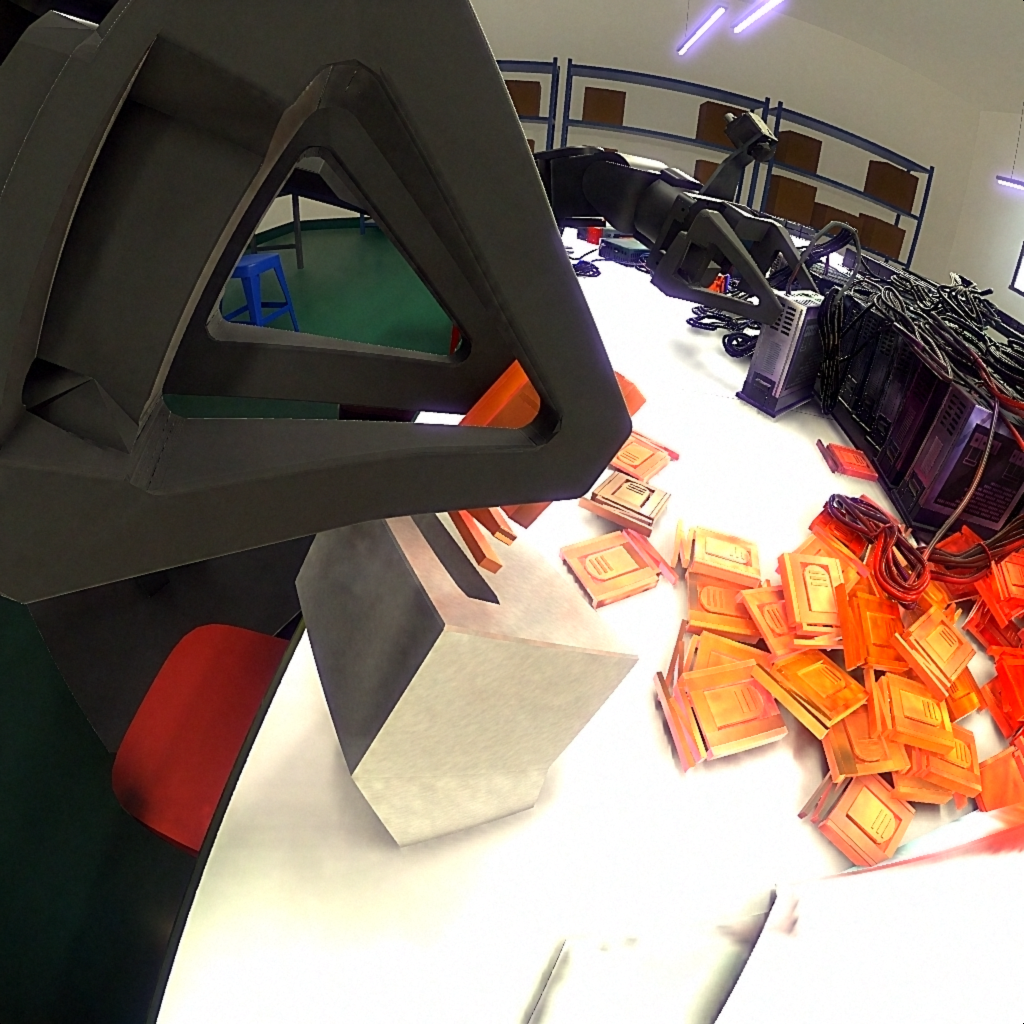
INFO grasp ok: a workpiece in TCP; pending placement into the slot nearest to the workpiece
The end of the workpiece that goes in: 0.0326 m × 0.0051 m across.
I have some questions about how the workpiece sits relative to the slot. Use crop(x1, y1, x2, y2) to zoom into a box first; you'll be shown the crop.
crop(330, 380, 590, 640)
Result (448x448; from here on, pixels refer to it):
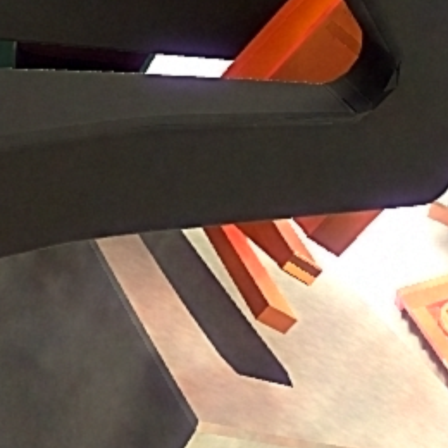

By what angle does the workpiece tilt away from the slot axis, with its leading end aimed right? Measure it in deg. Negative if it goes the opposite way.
-11

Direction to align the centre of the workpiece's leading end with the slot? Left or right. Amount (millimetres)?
Right, 0.9 mm

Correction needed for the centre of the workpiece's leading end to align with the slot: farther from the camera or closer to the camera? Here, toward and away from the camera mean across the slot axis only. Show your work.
Leading end at (209, 226), slot at (190, 275)
Gap along the axis ≈ 5.2 mm
Pushed straight in, it lands at (185, 267)
Its miss has a component of 4.6 px farther from the camera
Scale that way ≈ 3.05 px/mm
Offset = 4.6 / 3.05 = 1.5 mm
Answer: Closer

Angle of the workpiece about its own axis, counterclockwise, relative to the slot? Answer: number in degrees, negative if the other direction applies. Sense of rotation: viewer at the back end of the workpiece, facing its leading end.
1

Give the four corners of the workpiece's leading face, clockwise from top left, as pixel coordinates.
(152, 141), (176, 157), (284, 334), (254, 319)

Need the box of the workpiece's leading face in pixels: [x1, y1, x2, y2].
[152, 141, 284, 334]

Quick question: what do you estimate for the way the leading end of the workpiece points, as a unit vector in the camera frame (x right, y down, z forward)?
[-0.67, 0.72, 0.17]

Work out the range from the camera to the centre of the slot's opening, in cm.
8.9 cm

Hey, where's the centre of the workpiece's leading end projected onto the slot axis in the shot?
(215, 234)
